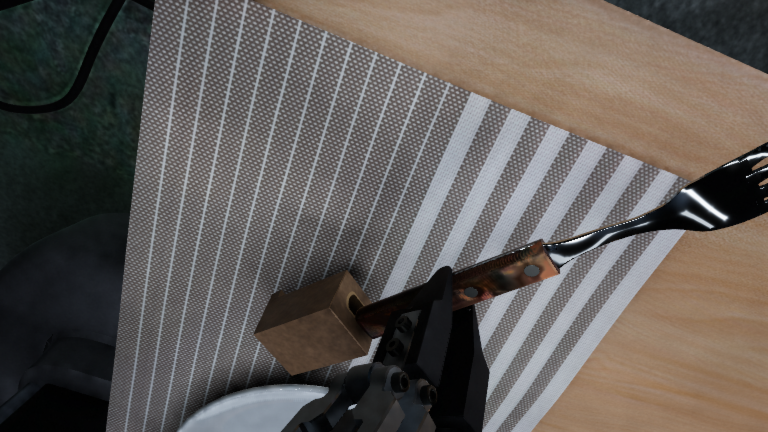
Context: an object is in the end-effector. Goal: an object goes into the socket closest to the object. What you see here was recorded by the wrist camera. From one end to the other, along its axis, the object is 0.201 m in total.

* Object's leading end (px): (364, 324)
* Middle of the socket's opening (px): (359, 310)
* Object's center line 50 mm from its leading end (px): (445, 294)
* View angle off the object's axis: 51 deg

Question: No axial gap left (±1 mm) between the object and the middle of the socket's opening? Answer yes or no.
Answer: Yes
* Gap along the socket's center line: 0.8 mm
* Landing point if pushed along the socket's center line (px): (363, 324)

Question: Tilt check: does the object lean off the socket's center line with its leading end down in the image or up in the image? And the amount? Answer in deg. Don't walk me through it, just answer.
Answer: Down, 2 deg

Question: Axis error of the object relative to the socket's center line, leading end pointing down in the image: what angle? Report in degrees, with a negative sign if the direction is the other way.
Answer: 2

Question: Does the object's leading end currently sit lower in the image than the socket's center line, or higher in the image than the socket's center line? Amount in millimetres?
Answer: Lower, 7.2 mm

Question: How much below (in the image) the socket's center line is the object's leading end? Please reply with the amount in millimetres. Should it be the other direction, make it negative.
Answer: 7.2

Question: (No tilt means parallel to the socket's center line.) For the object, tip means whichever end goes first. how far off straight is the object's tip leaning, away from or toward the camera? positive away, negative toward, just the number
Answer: +5°

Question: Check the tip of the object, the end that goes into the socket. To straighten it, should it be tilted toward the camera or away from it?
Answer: Toward the camera
